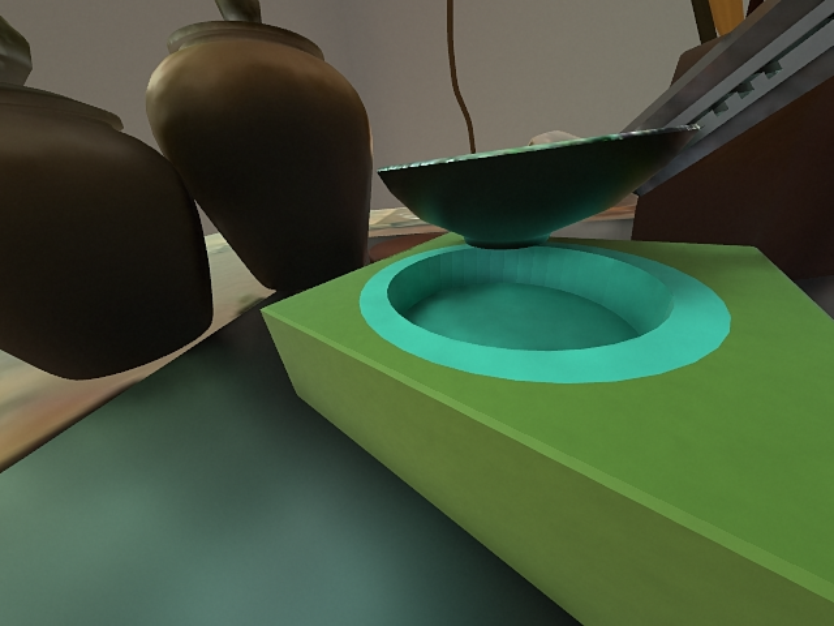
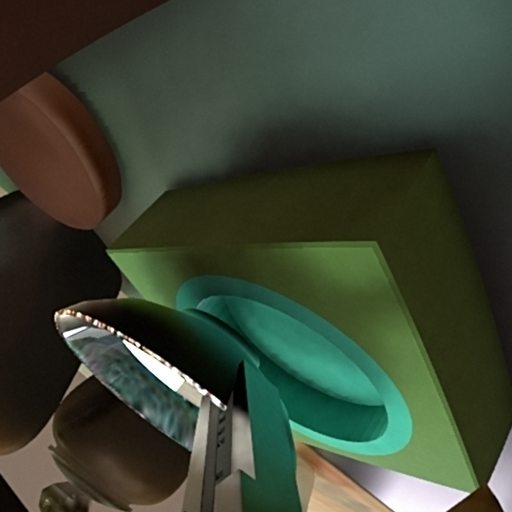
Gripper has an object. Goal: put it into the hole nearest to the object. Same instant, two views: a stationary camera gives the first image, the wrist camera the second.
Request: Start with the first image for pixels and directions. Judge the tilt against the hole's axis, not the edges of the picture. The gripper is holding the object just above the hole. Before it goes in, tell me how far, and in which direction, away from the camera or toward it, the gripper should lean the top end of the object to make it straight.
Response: 2 degrees, away from the camera
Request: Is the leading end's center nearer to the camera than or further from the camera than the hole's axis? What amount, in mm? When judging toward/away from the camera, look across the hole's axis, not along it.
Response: further, 24.4 mm
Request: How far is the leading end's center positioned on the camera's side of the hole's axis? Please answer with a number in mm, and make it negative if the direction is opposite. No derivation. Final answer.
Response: -24.4
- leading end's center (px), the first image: (504, 237)
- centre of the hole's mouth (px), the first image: (507, 277)
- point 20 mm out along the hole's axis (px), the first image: (513, 204)
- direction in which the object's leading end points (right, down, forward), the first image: [0.12, 0.86, 0.50]
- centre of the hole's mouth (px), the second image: (286, 376)
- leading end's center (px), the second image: (219, 339)
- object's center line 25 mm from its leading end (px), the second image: (172, 404)
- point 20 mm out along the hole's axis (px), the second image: (252, 425)
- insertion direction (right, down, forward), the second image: [0.56, -0.72, 0.42]
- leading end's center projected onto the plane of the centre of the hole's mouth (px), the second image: (230, 325)
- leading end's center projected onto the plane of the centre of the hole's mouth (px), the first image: (503, 253)
